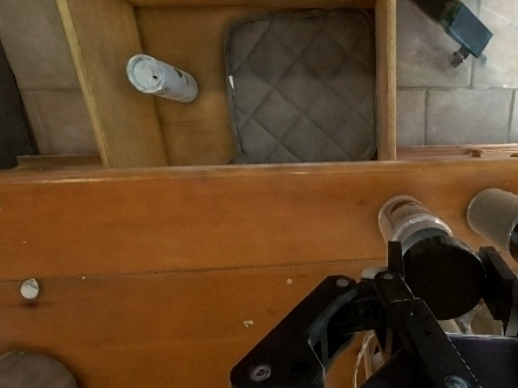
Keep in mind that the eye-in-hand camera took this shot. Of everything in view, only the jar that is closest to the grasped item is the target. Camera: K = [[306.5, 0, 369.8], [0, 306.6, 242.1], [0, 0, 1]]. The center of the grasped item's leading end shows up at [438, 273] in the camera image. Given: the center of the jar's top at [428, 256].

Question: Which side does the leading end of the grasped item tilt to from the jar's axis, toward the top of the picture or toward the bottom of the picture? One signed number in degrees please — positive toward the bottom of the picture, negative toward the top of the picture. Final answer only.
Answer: -4

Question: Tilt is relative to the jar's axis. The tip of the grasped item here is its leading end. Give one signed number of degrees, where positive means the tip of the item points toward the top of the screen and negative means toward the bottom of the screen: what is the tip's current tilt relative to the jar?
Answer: 4

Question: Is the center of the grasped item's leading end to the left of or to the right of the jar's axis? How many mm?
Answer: 2.1 mm left

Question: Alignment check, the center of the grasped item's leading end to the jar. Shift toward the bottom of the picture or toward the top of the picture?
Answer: down

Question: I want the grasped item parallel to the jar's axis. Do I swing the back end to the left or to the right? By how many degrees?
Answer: 8° right

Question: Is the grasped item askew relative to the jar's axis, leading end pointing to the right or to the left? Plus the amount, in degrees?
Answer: 8° right
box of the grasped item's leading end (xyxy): [397, 235, 480, 307]
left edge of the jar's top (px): [396, 257]
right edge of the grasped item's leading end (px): [480, 274]
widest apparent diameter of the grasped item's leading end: 84 px
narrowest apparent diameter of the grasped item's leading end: 71 px
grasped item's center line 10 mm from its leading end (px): [441, 282]
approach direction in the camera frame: [-0.09, -0.34, 0.94]
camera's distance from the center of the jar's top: 19.5 cm
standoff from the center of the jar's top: 27.5 mm
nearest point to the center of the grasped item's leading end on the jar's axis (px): [442, 275]
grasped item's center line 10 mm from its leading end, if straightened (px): [444, 281]
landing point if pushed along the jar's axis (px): [425, 254]
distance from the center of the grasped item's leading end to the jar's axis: 2.6 mm
